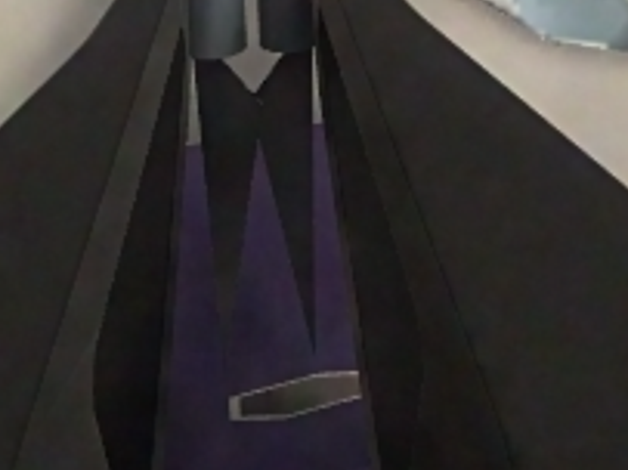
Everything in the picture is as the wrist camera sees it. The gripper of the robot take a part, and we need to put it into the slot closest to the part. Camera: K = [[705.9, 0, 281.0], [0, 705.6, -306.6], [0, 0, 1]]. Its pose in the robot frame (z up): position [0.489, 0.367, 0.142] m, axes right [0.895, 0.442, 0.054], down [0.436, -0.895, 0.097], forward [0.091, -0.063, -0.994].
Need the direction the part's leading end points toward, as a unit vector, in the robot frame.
[0.47, -0.84, 0.28]
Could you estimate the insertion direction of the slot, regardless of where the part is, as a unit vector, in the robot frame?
[0.49, -0.87, 0.00]
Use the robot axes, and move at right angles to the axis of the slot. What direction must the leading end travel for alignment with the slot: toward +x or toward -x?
+x
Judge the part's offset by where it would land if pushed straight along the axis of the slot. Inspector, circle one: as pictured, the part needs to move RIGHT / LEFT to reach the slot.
Right
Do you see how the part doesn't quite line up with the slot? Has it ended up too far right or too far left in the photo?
It's ended up too far left.
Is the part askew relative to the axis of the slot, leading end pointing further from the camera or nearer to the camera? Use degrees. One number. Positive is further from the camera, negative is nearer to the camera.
-16
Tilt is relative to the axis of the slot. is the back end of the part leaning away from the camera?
yes
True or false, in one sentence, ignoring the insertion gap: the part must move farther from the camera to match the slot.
False, it must not move farther from the camera.
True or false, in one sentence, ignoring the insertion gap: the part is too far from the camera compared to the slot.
True, it is too far from the camera.
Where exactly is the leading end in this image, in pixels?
(269, 363)
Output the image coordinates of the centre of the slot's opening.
(302, 395)
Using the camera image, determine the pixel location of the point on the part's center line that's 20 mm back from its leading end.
(261, 206)
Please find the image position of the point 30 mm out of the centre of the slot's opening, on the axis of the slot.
(292, 196)
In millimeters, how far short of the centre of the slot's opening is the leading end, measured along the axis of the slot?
2.6 mm
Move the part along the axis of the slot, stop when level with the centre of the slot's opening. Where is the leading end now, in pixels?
(270, 380)
